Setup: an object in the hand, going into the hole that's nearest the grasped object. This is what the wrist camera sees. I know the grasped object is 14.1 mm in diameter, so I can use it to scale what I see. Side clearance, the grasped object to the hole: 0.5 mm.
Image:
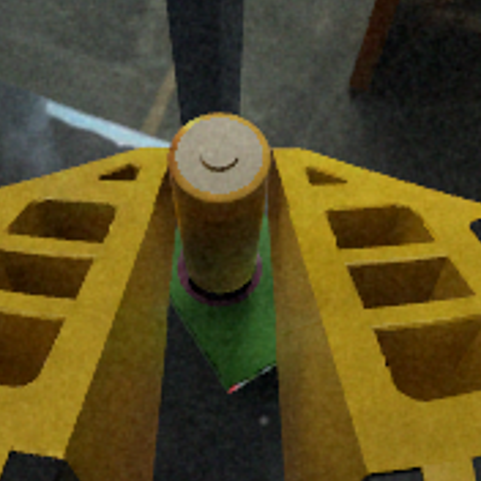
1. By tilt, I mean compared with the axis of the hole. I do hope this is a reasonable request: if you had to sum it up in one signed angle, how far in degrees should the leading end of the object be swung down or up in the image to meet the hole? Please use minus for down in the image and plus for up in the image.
+3.7°
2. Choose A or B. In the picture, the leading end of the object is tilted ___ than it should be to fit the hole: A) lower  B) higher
A
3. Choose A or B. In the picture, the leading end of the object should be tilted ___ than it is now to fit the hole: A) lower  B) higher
B
